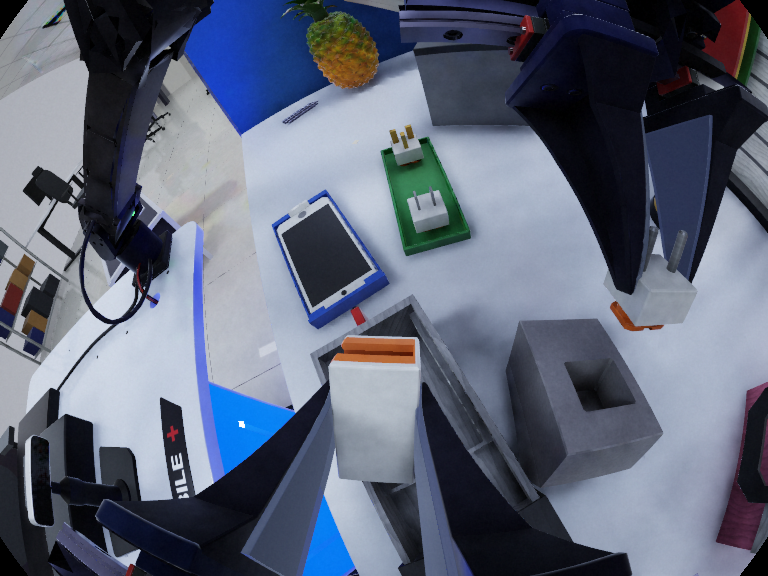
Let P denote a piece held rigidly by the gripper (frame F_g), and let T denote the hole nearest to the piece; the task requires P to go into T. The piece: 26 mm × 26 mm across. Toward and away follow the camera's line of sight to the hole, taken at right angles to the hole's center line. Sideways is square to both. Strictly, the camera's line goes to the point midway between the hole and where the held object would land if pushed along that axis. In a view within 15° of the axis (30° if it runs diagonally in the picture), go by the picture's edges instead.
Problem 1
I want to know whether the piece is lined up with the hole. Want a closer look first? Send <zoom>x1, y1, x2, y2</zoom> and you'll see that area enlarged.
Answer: <zoom>430, 170, 740, 480</zoom>
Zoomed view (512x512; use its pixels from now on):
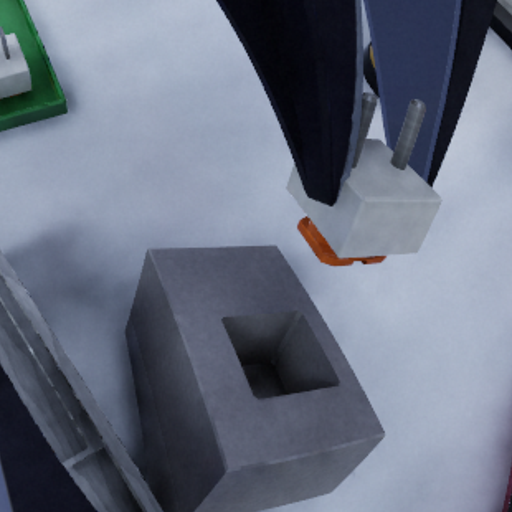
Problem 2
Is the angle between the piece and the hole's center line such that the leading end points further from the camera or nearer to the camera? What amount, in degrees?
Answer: further, 1°
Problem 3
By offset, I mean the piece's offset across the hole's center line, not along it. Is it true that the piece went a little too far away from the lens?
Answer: Yes
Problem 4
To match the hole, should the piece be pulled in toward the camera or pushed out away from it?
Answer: Pulled in
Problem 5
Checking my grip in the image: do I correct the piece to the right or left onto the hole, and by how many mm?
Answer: Left, 2 mm
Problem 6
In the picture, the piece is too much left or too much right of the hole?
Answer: Too much right
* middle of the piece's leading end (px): (341, 244)
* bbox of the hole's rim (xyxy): [220, 310, 341, 399]
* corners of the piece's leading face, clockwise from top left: (291, 224), (356, 222), (389, 264), (322, 269)
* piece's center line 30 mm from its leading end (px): (387, 124)
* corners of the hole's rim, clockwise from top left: (220, 317), (300, 310), (341, 384), (255, 399)
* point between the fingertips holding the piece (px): (363, 198)
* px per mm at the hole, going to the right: 3.7
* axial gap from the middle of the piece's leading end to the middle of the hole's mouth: 30 mm
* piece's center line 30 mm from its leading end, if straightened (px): (385, 123)
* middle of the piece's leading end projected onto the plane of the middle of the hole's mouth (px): (295, 338)
